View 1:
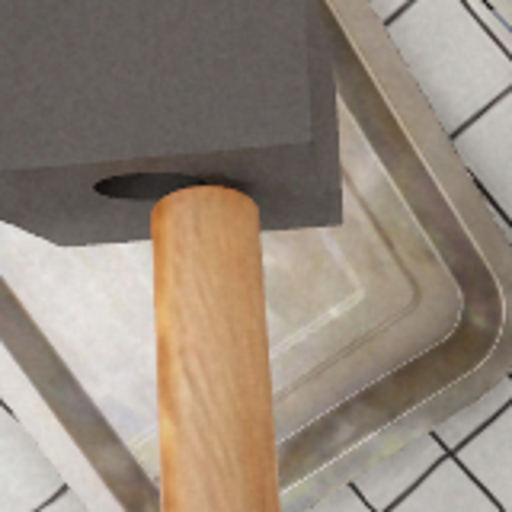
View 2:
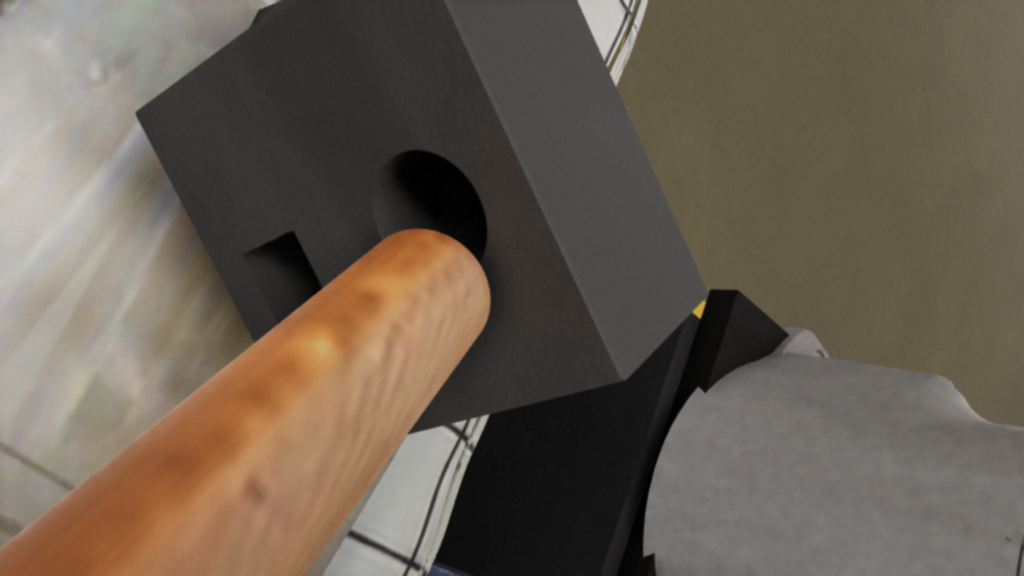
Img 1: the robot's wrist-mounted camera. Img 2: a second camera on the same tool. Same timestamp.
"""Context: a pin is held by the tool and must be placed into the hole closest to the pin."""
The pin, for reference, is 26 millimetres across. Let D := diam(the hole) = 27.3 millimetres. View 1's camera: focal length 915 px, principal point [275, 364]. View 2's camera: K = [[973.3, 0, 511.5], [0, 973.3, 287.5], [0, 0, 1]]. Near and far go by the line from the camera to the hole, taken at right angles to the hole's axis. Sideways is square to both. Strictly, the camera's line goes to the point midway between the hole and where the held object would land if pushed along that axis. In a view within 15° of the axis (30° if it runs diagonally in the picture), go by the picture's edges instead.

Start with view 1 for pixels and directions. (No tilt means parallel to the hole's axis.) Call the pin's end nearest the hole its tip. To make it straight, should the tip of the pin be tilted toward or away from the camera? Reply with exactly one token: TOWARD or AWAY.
TOWARD
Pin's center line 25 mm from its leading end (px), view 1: [210, 306]
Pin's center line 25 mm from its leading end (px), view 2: [380, 341]
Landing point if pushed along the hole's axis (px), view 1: [203, 185]
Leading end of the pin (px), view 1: [205, 212]
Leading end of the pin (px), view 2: [426, 292]
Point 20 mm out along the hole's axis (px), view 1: [154, 269]
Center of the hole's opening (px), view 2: [427, 218]
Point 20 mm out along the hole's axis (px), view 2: [362, 253]
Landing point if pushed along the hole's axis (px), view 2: [446, 279]
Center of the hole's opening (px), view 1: [150, 187]
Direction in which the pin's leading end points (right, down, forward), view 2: [0.24, -0.33, 0.91]
